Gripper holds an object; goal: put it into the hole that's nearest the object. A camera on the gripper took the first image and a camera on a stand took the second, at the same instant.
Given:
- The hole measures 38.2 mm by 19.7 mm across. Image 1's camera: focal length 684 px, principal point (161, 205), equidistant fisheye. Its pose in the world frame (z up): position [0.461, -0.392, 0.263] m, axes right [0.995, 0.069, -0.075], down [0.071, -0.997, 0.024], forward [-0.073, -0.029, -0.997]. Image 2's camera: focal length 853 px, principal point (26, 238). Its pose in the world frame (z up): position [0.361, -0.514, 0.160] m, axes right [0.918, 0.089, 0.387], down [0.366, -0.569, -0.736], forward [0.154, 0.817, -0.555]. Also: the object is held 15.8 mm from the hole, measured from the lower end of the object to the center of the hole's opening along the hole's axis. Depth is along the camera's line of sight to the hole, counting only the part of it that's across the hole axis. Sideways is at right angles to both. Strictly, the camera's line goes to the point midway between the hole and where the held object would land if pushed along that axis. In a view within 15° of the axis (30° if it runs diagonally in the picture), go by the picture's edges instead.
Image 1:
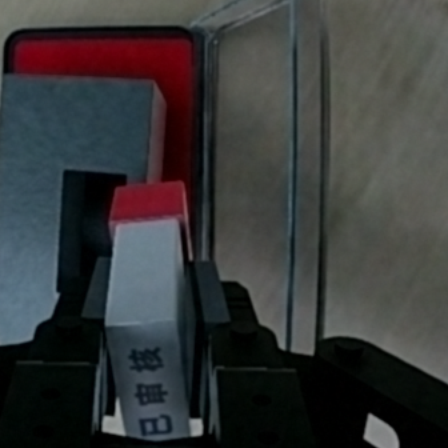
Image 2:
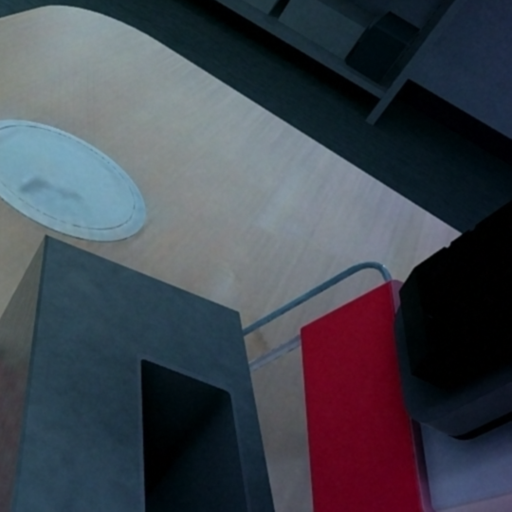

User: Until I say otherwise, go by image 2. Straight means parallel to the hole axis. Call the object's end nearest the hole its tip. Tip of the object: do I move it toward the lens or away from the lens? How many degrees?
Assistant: Toward the lens, 15.7°
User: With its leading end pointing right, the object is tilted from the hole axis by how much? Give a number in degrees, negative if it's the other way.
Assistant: -16.7
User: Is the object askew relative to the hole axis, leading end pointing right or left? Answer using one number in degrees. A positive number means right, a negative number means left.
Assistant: -16.7
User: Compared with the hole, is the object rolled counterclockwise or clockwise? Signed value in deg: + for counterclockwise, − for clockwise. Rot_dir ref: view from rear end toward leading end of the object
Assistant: 9.4
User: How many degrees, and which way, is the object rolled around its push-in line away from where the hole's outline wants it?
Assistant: 9.4° counterclockwise.
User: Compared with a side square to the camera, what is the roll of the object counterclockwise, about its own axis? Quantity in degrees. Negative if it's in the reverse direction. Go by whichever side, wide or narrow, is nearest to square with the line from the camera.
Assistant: -25.9
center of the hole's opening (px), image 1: (90, 234)
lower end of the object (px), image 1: (157, 244)
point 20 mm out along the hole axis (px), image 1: (77, 239)
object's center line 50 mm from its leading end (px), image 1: (152, 351)
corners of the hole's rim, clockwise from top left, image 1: (63, 169), (127, 173), (119, 299), (55, 293)
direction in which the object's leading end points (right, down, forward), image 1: [0.01, -0.40, 0.91]
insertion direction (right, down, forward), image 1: [0.08, -0.02, 1.00]
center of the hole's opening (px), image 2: (192, 450)
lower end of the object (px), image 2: (350, 437)
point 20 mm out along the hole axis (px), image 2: (252, 377)
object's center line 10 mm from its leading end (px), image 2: (393, 422)
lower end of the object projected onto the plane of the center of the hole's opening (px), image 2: (298, 490)
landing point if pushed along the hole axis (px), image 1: (161, 240)
